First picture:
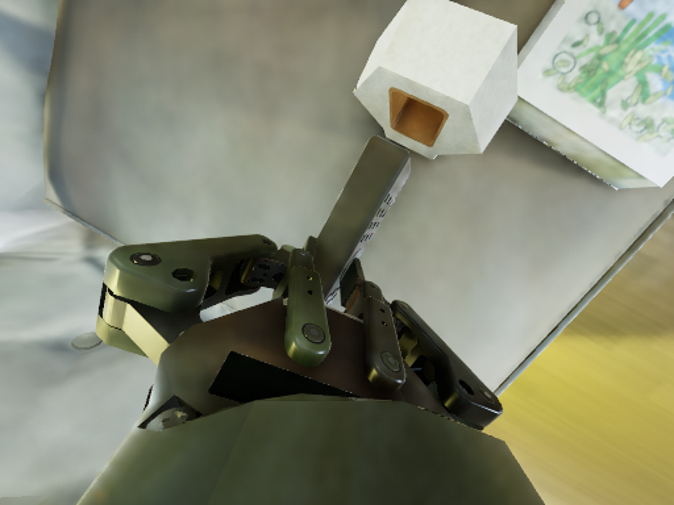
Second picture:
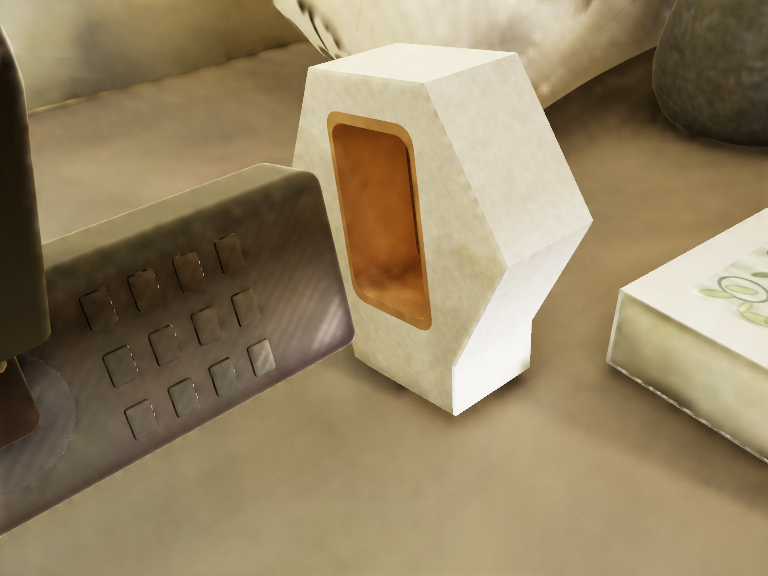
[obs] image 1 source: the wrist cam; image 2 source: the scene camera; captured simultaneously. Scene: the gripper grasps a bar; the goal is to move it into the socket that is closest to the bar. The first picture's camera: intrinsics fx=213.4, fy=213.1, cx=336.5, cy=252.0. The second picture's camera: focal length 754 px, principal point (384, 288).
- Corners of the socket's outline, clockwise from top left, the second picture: (329, 120), (407, 137), (427, 324), (356, 290)
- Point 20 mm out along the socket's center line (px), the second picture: (317, 249)
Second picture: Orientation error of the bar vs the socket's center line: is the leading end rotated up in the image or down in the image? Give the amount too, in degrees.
0.8 degrees up
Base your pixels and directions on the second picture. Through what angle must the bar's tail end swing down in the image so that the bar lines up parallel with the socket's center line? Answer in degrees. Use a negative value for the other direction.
-0.8
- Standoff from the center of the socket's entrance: 20.1 mm
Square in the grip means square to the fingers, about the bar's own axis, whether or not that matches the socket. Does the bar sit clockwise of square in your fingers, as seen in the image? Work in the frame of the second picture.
No
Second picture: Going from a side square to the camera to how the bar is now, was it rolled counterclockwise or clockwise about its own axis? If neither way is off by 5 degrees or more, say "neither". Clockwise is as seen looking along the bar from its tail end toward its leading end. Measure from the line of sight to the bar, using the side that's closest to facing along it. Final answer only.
Clockwise
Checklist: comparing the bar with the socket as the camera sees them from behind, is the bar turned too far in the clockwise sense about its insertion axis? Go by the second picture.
No
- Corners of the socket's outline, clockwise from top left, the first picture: (391, 89), (446, 113), (430, 146), (392, 128)
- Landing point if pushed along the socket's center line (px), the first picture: (412, 121)
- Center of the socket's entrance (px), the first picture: (413, 122)
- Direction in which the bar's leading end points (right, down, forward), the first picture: [0.47, -0.83, -0.29]
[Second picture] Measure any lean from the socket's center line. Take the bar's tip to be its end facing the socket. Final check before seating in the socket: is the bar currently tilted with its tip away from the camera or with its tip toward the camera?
It is tilted with its tip 1.6° toward the camera.
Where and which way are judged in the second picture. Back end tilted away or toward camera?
away
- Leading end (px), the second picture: (315, 250)
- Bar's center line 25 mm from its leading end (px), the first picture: (374, 188)
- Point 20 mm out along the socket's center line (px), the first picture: (396, 153)
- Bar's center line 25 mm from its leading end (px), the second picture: (228, 289)
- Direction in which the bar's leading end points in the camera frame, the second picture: [0.77, -0.40, 0.50]
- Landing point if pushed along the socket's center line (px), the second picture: (376, 223)
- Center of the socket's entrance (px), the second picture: (379, 222)
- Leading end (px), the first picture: (395, 152)
